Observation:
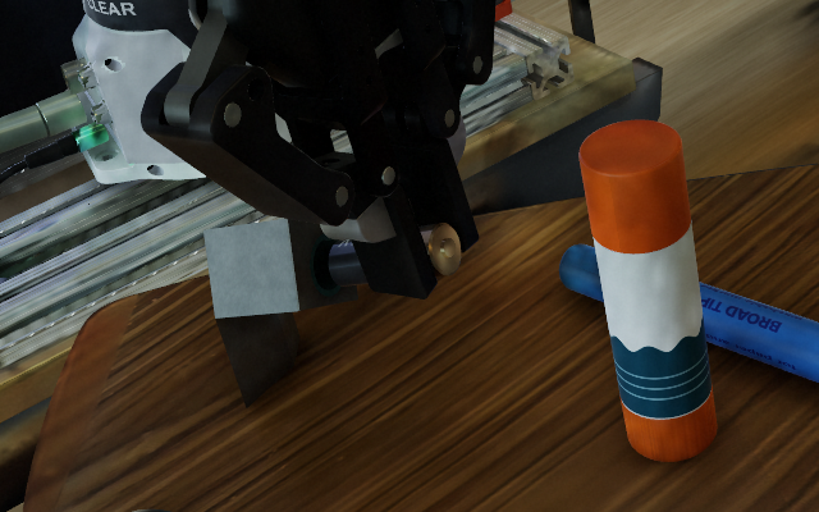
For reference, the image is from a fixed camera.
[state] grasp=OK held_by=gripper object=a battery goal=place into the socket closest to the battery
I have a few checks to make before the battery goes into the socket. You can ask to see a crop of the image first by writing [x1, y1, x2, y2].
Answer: [280, 130, 510, 360]
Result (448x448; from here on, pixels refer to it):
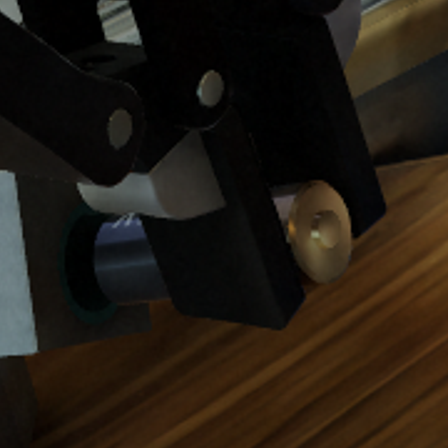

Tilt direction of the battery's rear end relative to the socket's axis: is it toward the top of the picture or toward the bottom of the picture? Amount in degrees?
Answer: 1 degree up

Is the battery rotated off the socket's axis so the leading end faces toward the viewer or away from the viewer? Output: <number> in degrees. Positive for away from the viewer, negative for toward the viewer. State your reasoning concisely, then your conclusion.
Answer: If it were straight, the battery would be seen about 48° from end-on
It's seen about 40° from end-on
Its rear end leans 48 - 40 = 8° toward the viewer, so its leading end points away from the viewer
=> 8

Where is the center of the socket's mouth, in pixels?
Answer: x=92, y=262

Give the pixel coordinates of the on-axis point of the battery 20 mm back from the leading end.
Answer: x=200, y=246

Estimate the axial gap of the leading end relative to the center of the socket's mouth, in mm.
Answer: 6.4

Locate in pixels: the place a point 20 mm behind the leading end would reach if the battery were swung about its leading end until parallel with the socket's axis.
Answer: x=213, y=248

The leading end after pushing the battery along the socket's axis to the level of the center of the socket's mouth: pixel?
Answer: x=91, y=261
